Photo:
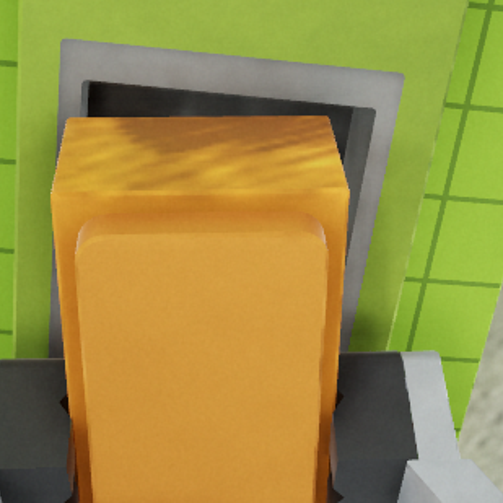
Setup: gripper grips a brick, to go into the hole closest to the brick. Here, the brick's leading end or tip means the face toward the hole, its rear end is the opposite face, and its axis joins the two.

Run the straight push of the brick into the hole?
Not yet. Roll the brick 6° clockwise, as seen from its rear end. Then guide it straight in.
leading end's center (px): (201, 330)
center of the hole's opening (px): (204, 320)
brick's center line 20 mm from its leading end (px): (204, 428)
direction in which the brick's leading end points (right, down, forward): [-0.09, -0.49, 0.86]
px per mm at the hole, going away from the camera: 5.9
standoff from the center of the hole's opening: 2.5 mm
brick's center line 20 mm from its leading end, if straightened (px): (202, 430)
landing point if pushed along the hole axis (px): (201, 319)
